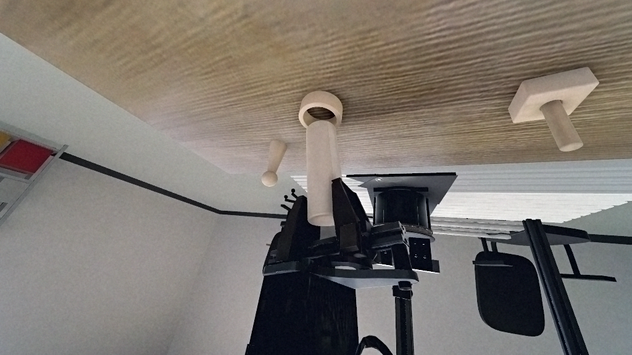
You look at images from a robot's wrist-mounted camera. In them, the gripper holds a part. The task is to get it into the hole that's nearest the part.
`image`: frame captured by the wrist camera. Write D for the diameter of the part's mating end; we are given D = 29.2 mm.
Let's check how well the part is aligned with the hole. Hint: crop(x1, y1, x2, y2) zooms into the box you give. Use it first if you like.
crop(230, 70, 400, 240)
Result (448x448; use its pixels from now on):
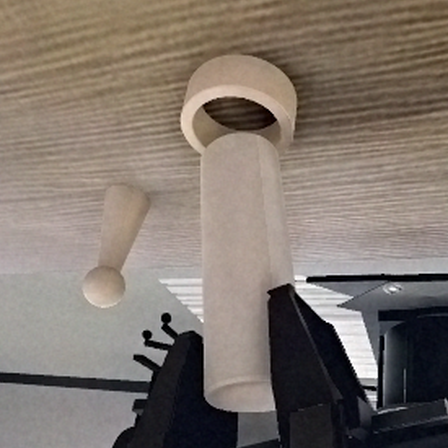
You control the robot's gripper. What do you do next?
Tilt the part's tail end 10.2 deg to the left and 7.2 deg away from the viewer, pivoting on its leading end. Move the part 3 mm to the left and 10 mm toward the viewer. Then slide it straight in.
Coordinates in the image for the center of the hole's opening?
[236, 131]
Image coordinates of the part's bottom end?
[239, 162]
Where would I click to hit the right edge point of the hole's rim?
[280, 139]
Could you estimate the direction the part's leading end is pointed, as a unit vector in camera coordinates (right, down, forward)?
[-0.04, -0.86, 0.51]
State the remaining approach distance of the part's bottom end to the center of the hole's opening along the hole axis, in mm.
5 mm
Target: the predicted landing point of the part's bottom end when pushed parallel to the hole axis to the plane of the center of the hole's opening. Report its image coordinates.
[241, 151]
